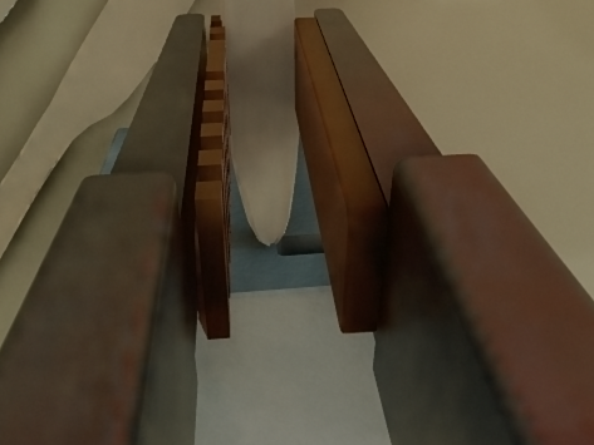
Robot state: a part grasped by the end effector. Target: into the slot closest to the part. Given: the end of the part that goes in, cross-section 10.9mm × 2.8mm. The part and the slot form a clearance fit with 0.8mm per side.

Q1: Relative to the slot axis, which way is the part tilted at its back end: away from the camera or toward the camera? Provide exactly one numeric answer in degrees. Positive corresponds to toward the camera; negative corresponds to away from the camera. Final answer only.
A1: 0
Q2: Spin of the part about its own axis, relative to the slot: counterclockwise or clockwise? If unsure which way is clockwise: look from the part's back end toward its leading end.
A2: Counterclockwise
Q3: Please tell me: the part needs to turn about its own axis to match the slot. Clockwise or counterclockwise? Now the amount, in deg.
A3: 19° clockwise
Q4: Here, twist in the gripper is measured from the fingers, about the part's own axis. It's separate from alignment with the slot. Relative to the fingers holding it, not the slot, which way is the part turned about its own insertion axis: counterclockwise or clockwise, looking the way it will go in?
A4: Counterclockwise
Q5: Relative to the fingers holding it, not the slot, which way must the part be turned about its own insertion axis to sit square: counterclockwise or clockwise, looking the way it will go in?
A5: Clockwise
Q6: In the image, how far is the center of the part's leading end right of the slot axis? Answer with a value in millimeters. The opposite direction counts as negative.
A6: -7.3
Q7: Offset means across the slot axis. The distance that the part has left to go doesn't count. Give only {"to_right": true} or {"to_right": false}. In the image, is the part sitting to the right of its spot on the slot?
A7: {"to_right": false}
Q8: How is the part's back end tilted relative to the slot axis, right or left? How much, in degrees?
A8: 1° left
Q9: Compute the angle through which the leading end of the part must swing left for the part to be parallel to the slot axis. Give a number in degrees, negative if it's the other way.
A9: 1
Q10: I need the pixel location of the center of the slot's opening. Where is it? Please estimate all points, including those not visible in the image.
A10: x=314, y=243
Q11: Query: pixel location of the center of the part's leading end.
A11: x=269, y=239
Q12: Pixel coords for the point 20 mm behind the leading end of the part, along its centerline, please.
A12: x=264, y=133
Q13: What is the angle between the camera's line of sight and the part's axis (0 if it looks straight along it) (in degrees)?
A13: 48
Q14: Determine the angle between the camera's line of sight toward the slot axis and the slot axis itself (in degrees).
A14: 47
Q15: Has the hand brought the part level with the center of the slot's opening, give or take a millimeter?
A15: Yes
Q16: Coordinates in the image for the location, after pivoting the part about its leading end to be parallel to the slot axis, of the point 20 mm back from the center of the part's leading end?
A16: x=265, y=134
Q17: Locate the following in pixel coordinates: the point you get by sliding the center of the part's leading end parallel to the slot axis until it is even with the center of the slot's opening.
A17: x=270, y=242
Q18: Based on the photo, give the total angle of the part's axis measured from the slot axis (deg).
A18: 1
